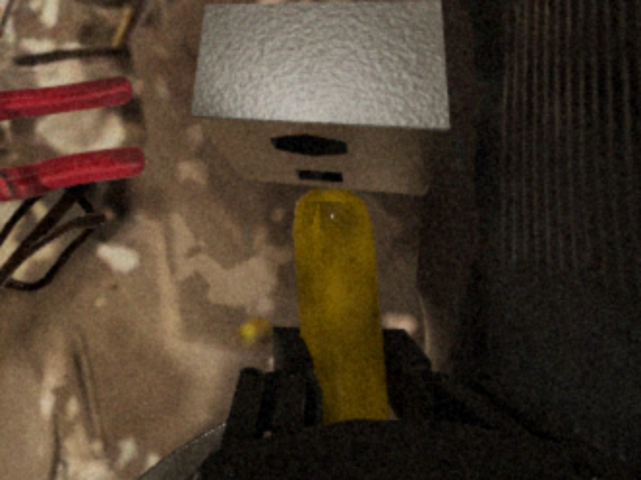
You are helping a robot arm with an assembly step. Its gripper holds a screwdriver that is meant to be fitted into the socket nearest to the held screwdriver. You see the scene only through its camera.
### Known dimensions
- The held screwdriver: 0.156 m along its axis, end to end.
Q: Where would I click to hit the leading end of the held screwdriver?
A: (330, 189)

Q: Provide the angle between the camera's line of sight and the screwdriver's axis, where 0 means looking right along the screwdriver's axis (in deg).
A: 89°

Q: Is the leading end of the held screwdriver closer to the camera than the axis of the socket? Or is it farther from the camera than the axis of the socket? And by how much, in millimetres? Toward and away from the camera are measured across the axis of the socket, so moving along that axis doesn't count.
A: Hard to tell from this view: somewhere between 9 mm closer and 2 mm farther. A closer look or another angle would help.

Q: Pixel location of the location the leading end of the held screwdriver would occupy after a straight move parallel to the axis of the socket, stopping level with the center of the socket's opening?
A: (331, 147)

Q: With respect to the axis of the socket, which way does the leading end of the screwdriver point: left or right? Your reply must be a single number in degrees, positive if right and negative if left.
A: -5

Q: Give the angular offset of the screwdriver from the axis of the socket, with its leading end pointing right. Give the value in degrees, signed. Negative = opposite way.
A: -5

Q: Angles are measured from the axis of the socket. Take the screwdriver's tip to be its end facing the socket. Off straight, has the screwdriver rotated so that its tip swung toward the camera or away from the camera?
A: Toward the camera

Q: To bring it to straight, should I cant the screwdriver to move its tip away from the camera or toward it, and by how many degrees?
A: Tip away from the camera, 10°

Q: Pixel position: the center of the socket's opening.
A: (308, 145)

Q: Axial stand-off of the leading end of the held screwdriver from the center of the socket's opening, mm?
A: 14 mm

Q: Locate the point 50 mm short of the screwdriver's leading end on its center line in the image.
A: (340, 362)
